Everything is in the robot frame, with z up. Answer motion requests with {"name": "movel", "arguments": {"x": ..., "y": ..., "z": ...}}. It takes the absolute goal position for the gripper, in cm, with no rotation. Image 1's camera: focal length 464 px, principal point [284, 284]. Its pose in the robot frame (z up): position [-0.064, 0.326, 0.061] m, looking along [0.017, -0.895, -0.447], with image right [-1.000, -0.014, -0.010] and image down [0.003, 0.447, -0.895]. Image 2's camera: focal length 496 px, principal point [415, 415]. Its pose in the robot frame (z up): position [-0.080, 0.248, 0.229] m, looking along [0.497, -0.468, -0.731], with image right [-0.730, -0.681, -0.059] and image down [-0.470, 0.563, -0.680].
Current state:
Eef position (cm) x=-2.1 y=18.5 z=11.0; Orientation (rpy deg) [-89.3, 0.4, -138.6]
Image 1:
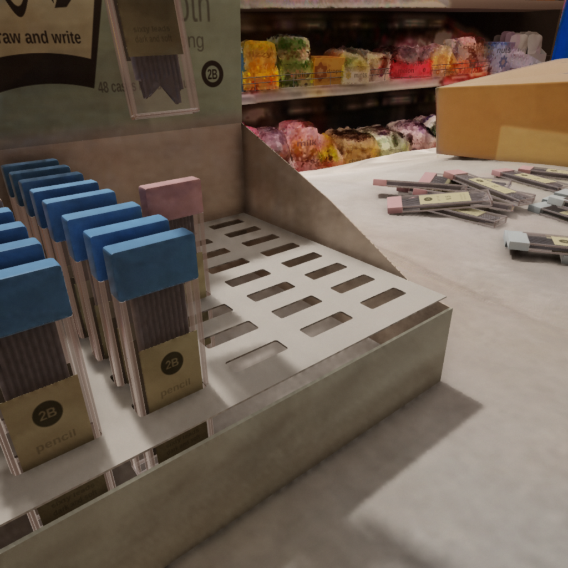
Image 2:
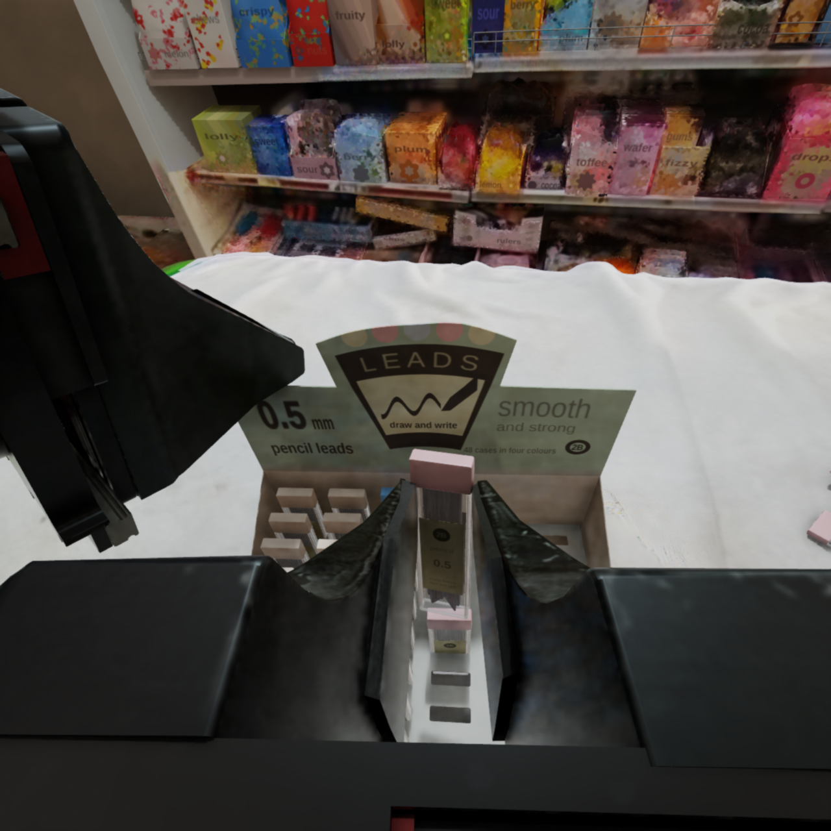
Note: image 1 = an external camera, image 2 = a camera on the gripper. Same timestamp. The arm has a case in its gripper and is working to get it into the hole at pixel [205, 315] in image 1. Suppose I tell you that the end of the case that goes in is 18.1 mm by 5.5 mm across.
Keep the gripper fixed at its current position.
{"name": "movel", "arguments": {"x": -2.1, "y": 18.5, "z": 11.0}}
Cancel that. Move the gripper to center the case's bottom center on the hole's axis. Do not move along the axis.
{"name": "movel", "arguments": {"x": -2.7, "y": 19.0, "z": 11.0}}
